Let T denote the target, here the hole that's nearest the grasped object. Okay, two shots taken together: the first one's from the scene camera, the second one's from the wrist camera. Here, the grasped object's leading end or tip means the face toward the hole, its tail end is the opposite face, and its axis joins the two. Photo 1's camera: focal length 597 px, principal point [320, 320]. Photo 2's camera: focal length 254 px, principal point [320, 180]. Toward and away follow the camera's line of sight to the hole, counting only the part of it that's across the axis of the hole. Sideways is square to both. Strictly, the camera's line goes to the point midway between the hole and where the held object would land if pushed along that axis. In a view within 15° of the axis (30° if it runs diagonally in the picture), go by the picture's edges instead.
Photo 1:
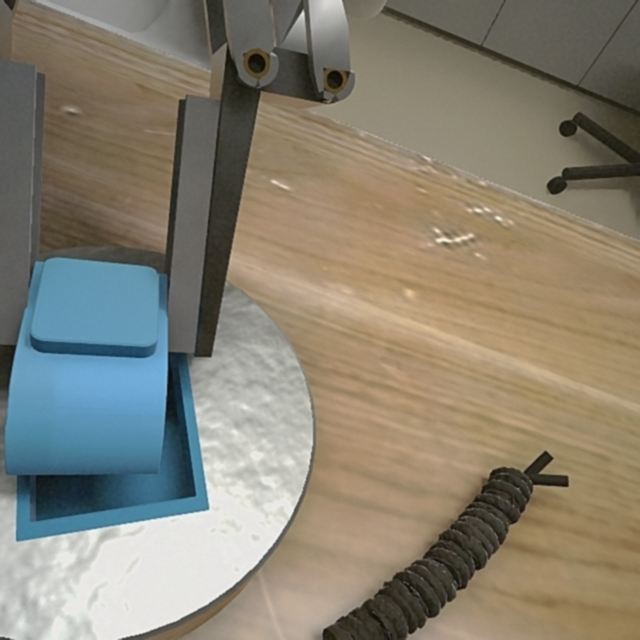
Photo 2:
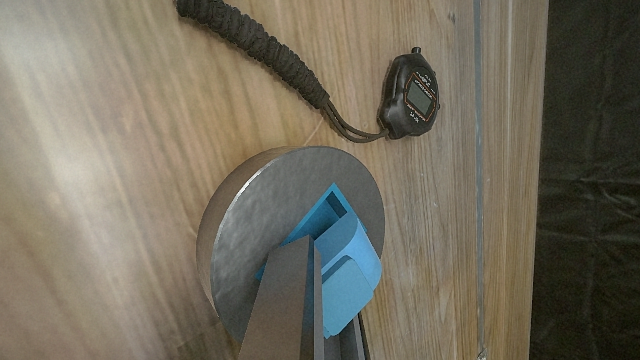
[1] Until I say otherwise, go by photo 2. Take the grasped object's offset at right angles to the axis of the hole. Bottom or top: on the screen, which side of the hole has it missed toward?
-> bottom
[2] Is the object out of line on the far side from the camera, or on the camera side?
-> On the far side from the camera, 3.1 mm.
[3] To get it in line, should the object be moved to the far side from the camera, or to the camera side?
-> To the camera side, 3.1 mm.
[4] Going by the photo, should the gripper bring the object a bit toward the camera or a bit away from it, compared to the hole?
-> A bit toward the camera, 3.1 mm.
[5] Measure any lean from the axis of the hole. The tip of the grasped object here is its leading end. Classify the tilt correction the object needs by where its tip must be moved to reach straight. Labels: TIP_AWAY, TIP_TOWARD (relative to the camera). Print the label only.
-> TIP_TOWARD
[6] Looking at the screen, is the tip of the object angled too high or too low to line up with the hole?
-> Too high
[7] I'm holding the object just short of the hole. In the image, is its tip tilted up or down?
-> Up
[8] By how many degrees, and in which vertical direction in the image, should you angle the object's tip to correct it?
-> 7° down
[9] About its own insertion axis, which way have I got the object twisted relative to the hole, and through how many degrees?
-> Clockwise, through 7 degrees.
